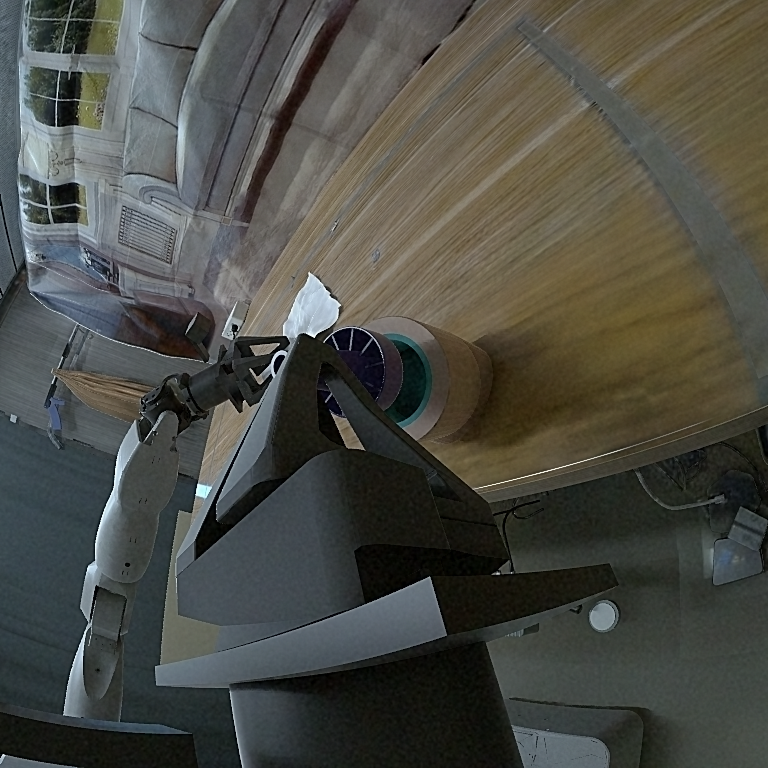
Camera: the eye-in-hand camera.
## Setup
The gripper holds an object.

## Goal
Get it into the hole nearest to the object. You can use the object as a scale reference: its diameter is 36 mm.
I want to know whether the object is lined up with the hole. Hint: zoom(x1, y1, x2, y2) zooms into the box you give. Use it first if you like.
zoom(310, 270, 510, 470)
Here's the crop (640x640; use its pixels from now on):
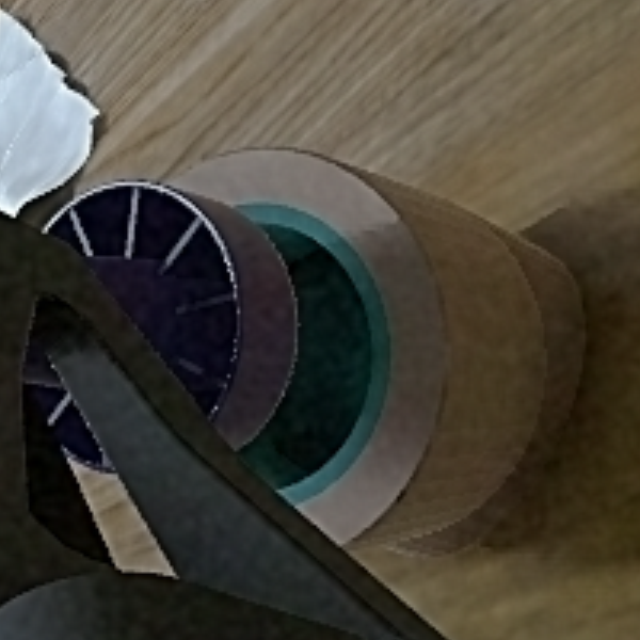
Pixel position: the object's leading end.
(190, 332)
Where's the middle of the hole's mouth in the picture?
(249, 357)
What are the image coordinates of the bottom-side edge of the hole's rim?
(240, 492)
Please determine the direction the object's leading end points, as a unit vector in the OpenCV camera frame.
[0.54, 0.03, 0.84]
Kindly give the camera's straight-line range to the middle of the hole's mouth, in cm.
18.0 cm
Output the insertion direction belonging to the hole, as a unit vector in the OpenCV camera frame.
[0.53, 0.02, 0.85]
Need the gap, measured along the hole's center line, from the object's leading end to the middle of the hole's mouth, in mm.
16.1
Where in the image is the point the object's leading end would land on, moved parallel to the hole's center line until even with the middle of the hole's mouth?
(253, 337)
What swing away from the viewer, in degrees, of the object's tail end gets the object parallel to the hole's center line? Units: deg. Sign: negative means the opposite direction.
-1.0
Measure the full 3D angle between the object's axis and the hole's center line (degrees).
1.1
